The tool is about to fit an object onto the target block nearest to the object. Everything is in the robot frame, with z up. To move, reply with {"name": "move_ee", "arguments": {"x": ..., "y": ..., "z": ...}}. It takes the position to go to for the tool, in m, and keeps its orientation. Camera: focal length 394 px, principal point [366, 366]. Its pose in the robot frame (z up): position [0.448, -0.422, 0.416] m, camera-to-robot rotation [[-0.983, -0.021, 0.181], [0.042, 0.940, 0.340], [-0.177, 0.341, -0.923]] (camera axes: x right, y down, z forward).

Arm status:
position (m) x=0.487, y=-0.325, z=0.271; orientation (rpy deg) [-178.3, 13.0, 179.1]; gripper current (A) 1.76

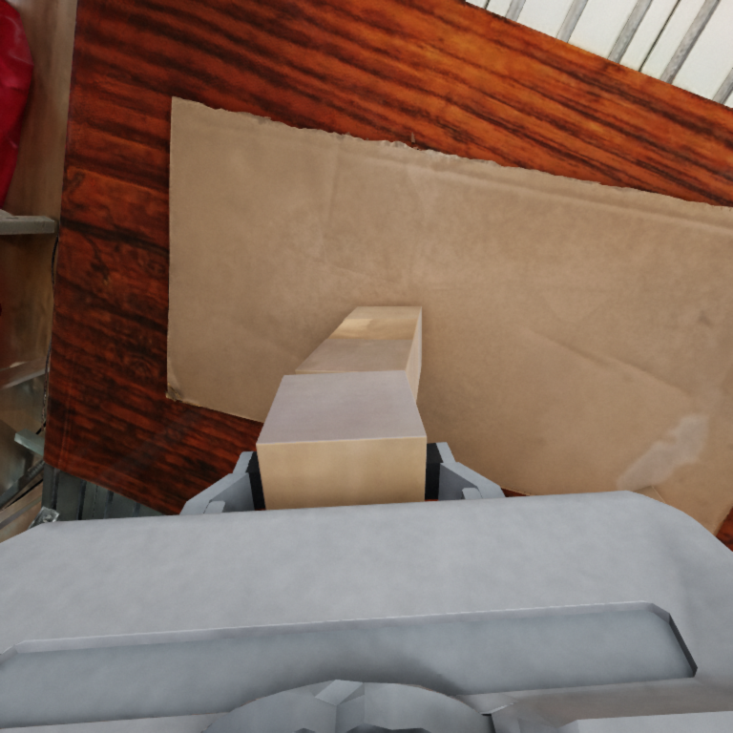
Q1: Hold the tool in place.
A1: {"name": "move_ee", "arguments": {"x": 0.487, "y": -0.325, "z": 0.271}}
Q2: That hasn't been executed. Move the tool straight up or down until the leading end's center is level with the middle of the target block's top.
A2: {"name": "move_ee", "arguments": {"x": 0.487, "y": -0.325, "z": 0.262}}
